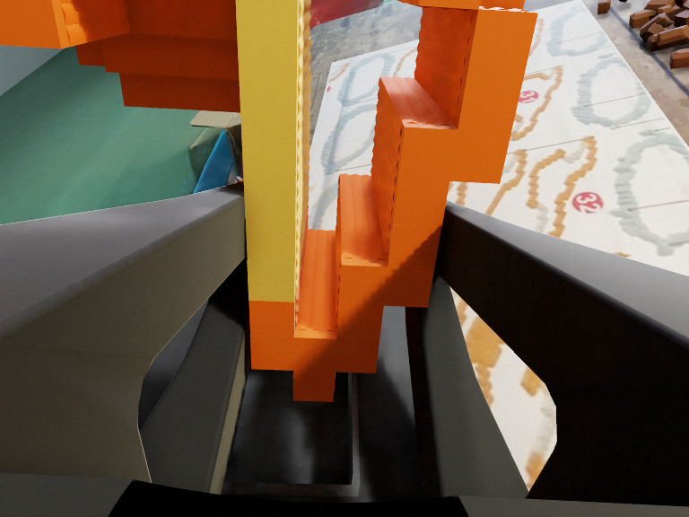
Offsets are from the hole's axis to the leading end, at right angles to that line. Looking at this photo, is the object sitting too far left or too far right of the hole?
It's sitting too far right.
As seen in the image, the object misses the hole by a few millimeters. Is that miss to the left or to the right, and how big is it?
To the right, 4.9 mm
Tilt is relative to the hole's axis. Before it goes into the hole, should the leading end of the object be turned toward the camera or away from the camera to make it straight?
away
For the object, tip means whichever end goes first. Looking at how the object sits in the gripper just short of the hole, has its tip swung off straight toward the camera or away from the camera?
Its tip has swung 7° toward the camera.
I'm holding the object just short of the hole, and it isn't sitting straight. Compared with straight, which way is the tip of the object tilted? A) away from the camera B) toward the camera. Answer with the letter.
B
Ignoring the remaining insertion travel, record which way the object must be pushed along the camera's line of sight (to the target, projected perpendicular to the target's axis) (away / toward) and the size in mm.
Toward, 8.6 mm
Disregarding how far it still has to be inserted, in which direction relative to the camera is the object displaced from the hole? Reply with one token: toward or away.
away
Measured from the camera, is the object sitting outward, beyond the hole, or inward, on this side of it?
Outward
